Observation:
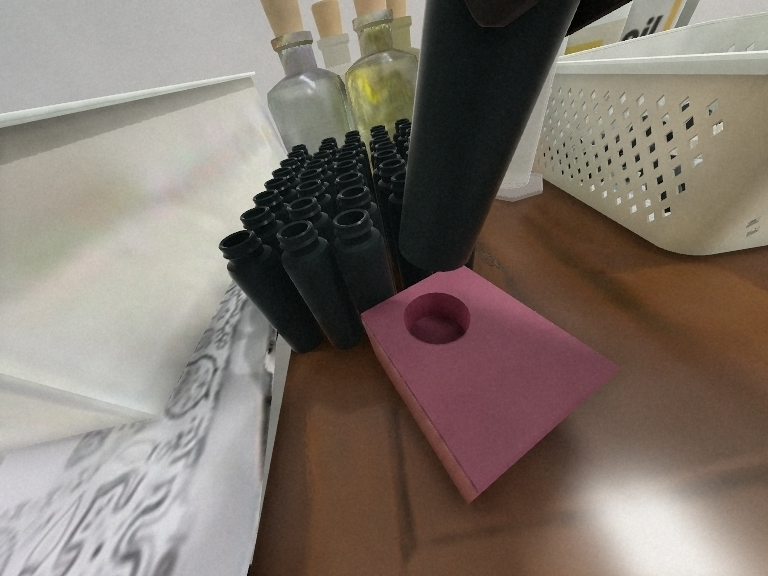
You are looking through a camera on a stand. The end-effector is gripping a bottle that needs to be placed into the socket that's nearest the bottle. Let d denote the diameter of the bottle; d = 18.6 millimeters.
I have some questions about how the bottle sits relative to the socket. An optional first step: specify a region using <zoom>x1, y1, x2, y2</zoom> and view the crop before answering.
<zoom>220, 20, 630, 430</zoom>
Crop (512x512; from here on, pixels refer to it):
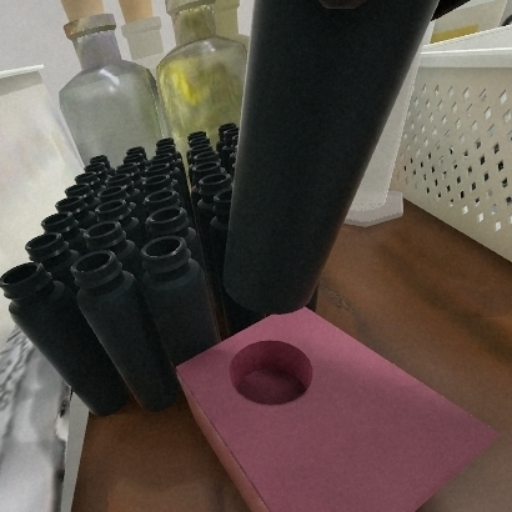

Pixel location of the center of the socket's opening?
x=269, y=369

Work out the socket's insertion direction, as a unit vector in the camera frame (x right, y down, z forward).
[0.18, 0.71, 0.68]

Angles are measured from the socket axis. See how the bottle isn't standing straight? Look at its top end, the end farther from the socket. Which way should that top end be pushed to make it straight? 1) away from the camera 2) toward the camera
1

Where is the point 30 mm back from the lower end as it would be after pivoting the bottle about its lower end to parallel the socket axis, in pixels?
x=259, y=109

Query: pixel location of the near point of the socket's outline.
x=271, y=405

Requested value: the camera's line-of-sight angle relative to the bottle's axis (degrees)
52 deg

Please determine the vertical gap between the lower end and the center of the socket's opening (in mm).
28.4 mm

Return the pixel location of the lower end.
x=266, y=286

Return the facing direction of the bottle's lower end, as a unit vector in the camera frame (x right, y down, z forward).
[-0.04, 0.66, 0.75]

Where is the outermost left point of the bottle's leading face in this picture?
x=222, y=281

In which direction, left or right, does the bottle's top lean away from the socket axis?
Right

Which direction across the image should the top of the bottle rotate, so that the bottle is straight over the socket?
Left

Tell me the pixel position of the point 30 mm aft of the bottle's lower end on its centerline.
x=312, y=109

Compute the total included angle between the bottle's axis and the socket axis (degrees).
14 deg
